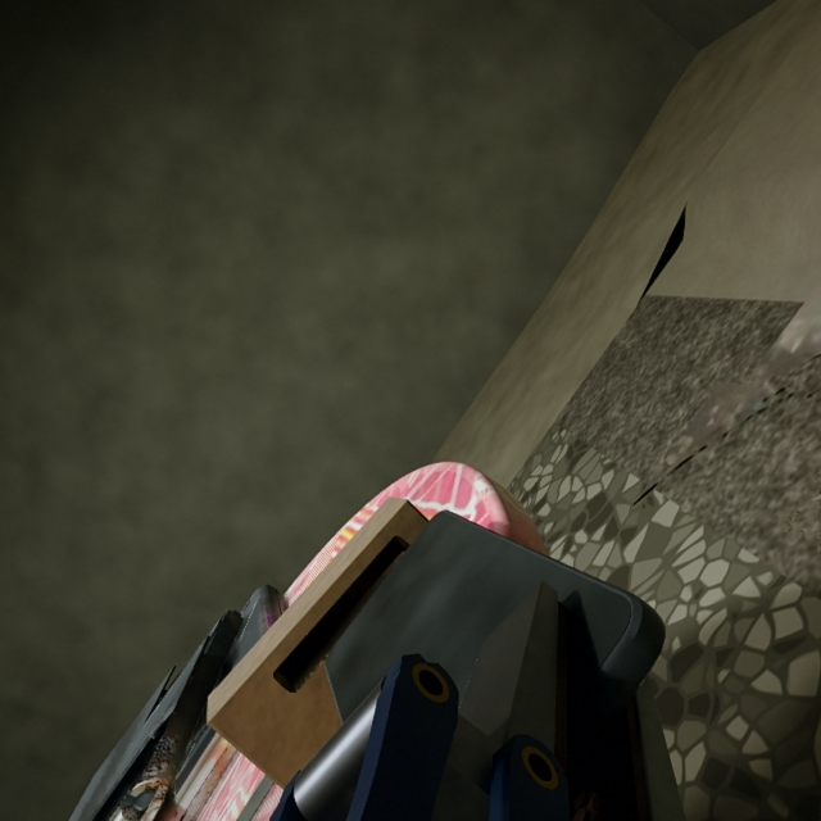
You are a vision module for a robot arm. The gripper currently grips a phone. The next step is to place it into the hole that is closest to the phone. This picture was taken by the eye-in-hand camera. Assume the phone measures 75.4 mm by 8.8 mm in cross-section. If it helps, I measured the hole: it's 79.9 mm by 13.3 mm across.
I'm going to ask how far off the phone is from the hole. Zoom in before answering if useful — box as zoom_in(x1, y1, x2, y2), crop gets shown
zoom_in(190, 440, 550, 800)
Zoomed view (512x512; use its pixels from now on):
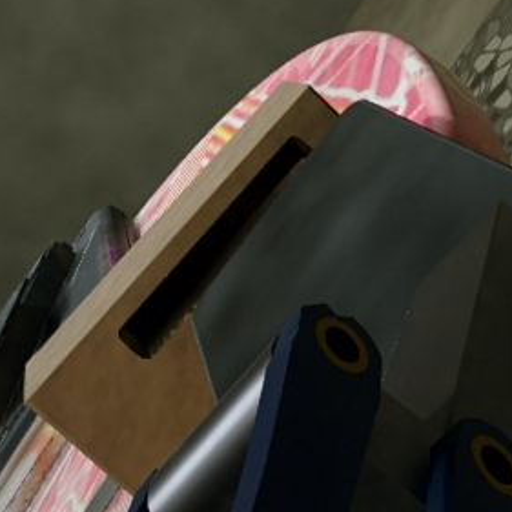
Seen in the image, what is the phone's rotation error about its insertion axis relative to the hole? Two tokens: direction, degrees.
anticlockwise 5.1
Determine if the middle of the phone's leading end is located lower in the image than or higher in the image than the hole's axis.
Higher
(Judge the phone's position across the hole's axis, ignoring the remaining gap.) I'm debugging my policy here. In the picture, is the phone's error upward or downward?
Upward
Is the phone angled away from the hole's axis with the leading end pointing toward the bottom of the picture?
No
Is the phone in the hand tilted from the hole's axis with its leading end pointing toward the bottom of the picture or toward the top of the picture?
Up
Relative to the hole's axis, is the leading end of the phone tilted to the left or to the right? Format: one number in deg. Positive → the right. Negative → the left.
+2.3
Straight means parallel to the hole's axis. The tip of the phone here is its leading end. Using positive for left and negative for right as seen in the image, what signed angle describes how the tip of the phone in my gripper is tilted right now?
-2.3°
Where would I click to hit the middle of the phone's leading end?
[283, 209]
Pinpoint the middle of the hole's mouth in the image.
[222, 244]
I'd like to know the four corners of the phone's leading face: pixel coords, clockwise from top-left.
[346, 104], [368, 122], [218, 318], [195, 301]
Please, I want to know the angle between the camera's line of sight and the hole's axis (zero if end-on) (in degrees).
14.1°
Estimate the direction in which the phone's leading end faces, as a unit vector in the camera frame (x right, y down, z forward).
[-0.21, 0.02, 0.98]
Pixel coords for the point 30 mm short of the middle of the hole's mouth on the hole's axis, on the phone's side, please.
[240, 264]
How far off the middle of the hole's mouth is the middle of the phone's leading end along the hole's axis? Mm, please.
Unclear from nearly end-on: roughly 22 to 56 mm. A look from the side would settle it.
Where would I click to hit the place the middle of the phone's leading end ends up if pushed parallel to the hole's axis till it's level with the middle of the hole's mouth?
[258, 192]
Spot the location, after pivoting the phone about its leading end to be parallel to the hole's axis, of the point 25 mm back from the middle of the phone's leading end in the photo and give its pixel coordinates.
[305, 224]
